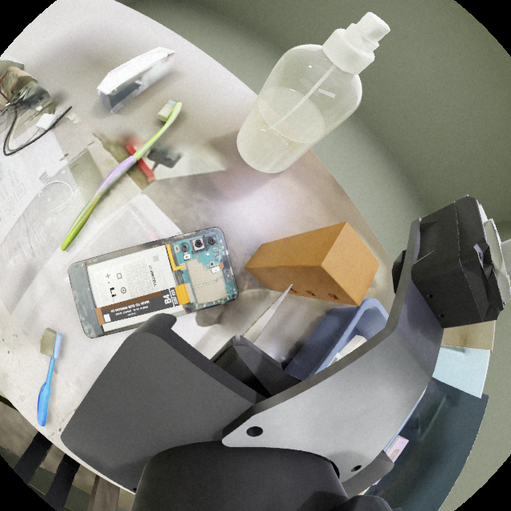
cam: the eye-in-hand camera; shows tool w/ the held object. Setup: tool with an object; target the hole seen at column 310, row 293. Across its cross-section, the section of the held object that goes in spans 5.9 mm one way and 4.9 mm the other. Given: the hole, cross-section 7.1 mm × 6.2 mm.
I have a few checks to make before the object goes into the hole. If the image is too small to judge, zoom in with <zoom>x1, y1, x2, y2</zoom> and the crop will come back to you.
<zoom>240, 250, 340, 350</zoom>
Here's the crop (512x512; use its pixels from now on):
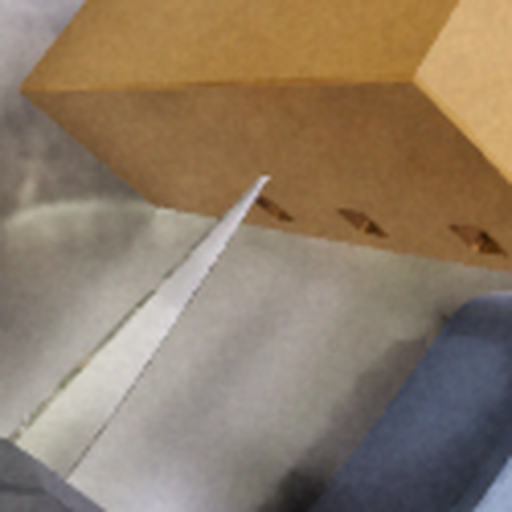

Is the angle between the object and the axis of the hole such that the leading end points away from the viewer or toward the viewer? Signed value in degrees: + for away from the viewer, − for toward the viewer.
0

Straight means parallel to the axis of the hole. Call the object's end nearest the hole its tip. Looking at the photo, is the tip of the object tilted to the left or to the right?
To the right.

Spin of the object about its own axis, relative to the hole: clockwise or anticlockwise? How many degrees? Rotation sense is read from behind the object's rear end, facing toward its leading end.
Hard to tell from this view: probably between 16° clockwise and 29° anticlockwise. A closer look or another angle would help.

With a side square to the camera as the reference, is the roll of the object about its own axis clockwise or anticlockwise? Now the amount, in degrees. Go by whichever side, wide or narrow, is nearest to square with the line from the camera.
Hard to tell from this view: somewhere between 29° clockwise and 16° anticlockwise. A closer look or another angle would help.

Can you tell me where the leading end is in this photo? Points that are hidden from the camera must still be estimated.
[264, 176]

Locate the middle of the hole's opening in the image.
[361, 222]

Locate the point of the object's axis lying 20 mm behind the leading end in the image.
[174, 290]

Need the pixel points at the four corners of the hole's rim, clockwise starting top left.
[333, 207], [362, 211], [390, 237], [361, 233]

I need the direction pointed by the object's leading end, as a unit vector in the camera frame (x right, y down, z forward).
[0.63, -0.73, 0.26]

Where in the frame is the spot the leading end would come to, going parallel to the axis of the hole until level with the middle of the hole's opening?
[276, 159]

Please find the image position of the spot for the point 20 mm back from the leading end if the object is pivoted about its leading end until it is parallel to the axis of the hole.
[181, 295]
